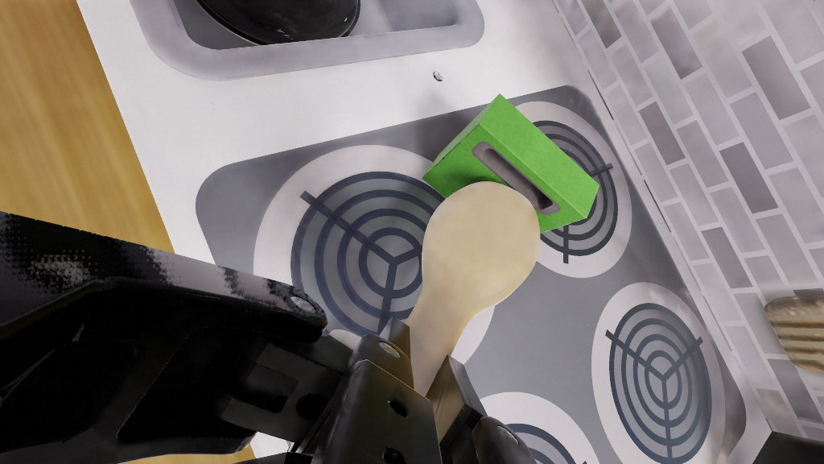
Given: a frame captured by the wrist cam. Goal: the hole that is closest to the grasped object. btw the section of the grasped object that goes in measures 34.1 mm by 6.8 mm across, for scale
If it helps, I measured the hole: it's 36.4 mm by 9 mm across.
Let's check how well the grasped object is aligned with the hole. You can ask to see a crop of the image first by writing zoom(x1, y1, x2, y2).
zoom(290, 40, 670, 420)
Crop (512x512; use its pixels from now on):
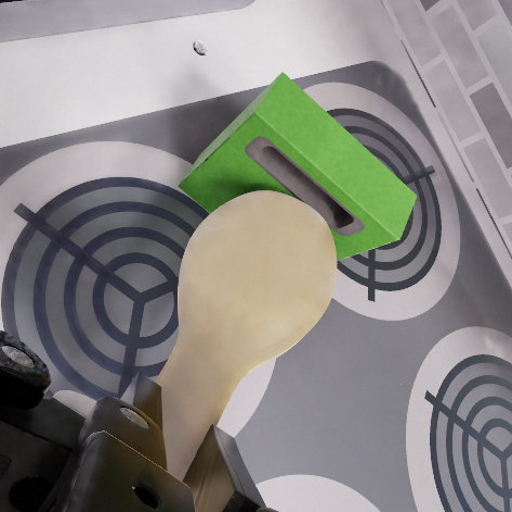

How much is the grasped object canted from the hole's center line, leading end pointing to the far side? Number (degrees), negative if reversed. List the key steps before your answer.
Leading end at x=295, y=201
50 mm back along its center line: x=224, y=331
If it were straight, that would be at x=224, y=329
The difference has a component of 1.6 px to the far side
At about 1.32 px/mm, that's 1.6 / 1.32 = 1.2 mm
Its back end leans asin(1.2 / 50) = 1° that way, so its leading end points to the near side
So: -1

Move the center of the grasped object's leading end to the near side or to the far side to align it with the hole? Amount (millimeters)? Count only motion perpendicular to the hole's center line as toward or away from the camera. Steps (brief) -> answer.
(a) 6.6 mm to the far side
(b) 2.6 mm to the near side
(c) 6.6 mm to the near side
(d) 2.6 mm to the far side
Leading end at x=295, y=201, hole at x=304, y=188
Gap along the axis ≈ 0.6 mm
Pushed straight in, it lands at x=295, y=200
Its miss has a component of 13.9 px to the far side
Scale that way ≈ 2.12 px/mm
Offset = 13.9 / 2.12 = 6.6 mm
So: c

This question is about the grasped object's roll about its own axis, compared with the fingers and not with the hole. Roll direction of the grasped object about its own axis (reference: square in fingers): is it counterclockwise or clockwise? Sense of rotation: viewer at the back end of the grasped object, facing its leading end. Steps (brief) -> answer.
Across its leading end, its midline runs from x=272, y=190 to x=318, y=212
Square in the fingers, that would run from x=274, y=187 to x=316, y=215
So it's rolled about 12° counterclockwise
So: Counterclockwise

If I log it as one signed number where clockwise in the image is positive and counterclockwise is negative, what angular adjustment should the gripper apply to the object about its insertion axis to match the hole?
23°

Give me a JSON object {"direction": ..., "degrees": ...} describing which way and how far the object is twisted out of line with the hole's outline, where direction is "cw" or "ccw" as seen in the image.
{"direction": "ccw", "degrees": 23}
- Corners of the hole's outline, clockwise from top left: x=252, y=156, x=269, y=143, x=357, y=221, x=336, y=230
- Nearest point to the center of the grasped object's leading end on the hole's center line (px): x=303, y=190
